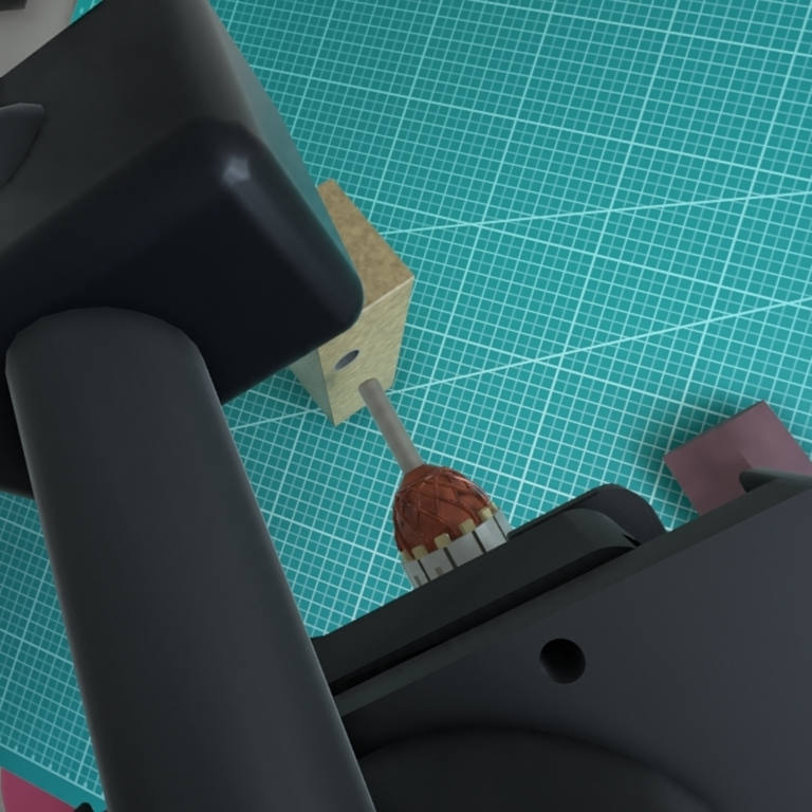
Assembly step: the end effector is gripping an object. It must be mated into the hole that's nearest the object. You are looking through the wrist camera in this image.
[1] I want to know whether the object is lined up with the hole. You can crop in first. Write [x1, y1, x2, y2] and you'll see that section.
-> [290, 300, 470, 480]
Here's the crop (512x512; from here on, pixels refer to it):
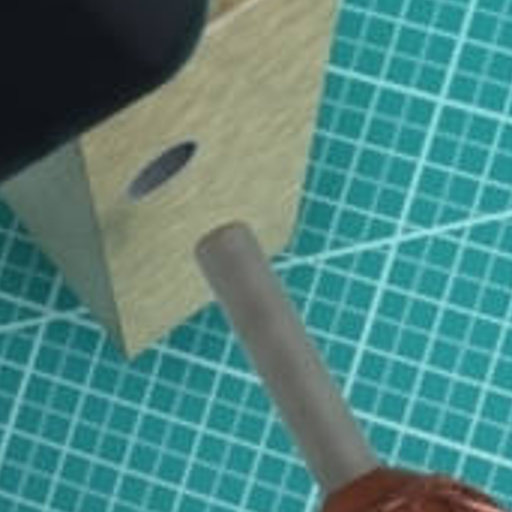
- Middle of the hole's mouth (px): [162, 169]
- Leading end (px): [217, 233]
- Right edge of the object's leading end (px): [245, 217]
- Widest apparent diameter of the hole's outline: 84 px
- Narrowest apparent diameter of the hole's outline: 25 px
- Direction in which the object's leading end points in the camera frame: [-0.48, -0.87, 0.13]
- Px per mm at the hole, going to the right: 9.5
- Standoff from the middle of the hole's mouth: 1.0 cm
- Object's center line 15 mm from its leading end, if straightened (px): [307, 348]
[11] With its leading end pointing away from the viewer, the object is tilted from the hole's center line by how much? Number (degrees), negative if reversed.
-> -1.8
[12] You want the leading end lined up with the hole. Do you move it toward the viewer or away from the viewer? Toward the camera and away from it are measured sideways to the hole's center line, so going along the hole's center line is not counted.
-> Away
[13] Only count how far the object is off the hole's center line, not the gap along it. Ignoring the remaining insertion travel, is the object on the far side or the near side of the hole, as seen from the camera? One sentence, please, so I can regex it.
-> It is on the near side.
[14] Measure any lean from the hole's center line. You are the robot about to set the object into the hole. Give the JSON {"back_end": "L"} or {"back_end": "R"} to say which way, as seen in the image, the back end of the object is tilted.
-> {"back_end": "L"}
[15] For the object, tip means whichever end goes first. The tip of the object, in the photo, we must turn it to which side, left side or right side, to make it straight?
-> left
